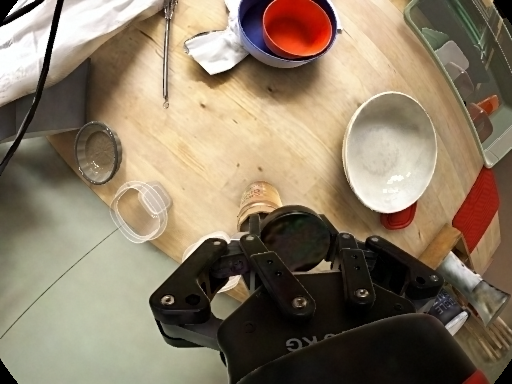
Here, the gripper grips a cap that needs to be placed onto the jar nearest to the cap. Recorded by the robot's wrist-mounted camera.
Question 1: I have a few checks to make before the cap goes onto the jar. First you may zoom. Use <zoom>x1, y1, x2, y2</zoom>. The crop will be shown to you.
<zoom>240, 150, 400, 310</zoom>
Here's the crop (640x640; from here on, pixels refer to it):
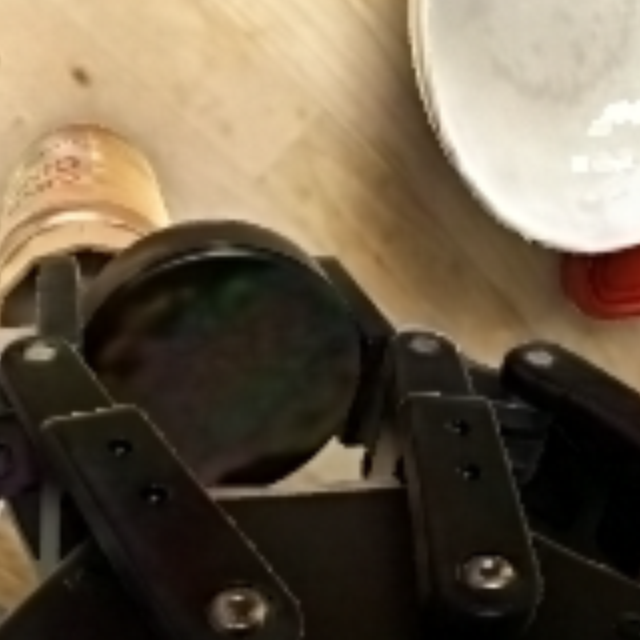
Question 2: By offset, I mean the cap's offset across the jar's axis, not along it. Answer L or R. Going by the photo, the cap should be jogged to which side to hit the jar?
L
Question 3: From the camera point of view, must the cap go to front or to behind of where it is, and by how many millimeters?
To behind, 8 mm
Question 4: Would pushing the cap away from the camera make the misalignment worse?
No
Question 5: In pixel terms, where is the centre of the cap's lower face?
[208, 344]
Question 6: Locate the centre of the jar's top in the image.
[90, 334]
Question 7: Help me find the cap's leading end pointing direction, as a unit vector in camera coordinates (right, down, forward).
[0.00, -0.29, 0.96]
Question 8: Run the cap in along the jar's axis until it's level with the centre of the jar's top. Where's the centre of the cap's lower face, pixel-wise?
[186, 280]
